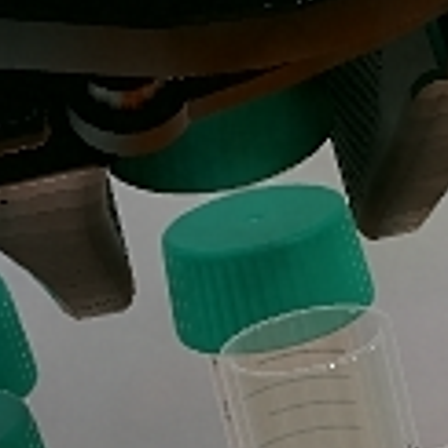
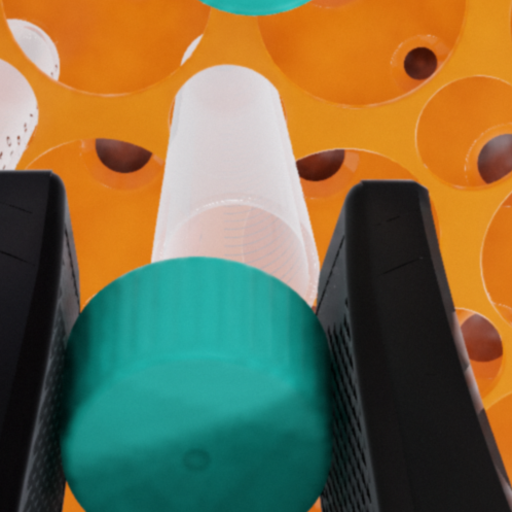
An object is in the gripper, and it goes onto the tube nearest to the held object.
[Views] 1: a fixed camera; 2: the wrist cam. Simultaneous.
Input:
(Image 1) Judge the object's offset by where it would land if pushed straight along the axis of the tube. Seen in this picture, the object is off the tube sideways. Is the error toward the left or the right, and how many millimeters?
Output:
Toward the left, 3 mm
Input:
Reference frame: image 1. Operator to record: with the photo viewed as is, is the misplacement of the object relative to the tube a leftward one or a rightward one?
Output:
Leftward
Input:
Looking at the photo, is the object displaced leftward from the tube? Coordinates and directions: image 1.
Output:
Yes
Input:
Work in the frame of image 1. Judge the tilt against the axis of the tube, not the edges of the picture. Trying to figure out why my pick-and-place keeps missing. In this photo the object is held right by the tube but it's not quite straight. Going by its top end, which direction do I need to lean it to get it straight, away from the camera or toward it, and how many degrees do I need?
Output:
Away from the camera, 10.7°
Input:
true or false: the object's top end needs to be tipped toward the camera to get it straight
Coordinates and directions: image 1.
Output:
false
